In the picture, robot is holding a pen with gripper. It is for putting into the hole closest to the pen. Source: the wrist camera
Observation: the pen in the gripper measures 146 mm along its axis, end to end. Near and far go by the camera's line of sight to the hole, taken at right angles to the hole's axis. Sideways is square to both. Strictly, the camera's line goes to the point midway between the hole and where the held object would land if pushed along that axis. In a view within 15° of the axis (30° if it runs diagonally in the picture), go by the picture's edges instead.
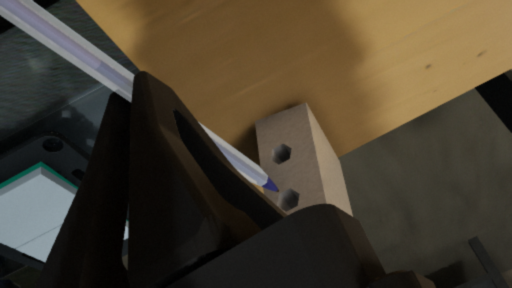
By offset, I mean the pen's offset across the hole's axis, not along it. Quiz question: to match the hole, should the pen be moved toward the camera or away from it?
Away from it
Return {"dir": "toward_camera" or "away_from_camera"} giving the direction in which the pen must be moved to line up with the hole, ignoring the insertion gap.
{"dir": "away_from_camera"}
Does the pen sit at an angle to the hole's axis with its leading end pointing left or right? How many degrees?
right, 9.7 degrees
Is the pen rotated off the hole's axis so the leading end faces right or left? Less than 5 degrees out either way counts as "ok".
right
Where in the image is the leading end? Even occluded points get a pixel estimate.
(278, 191)
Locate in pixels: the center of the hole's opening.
(288, 199)
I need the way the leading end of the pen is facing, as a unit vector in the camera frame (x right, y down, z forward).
[0.53, 0.41, 0.74]
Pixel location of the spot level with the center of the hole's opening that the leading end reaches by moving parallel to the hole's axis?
(291, 206)
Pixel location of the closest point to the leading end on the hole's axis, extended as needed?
(275, 183)
